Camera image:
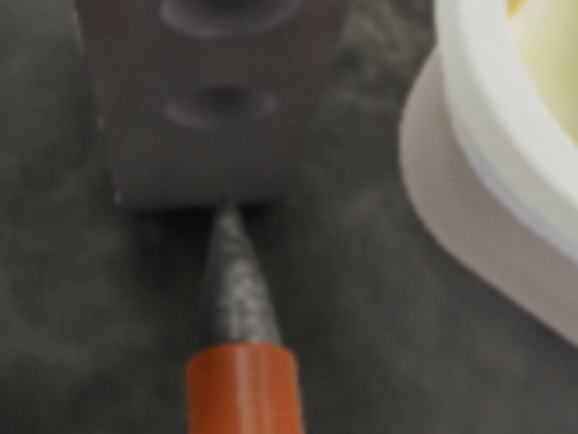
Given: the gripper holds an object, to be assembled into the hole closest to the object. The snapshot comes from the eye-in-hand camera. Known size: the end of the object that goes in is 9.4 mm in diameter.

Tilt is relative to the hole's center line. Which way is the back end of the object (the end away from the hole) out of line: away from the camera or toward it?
Toward it

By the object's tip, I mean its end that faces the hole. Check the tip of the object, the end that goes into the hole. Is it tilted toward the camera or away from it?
Away from it
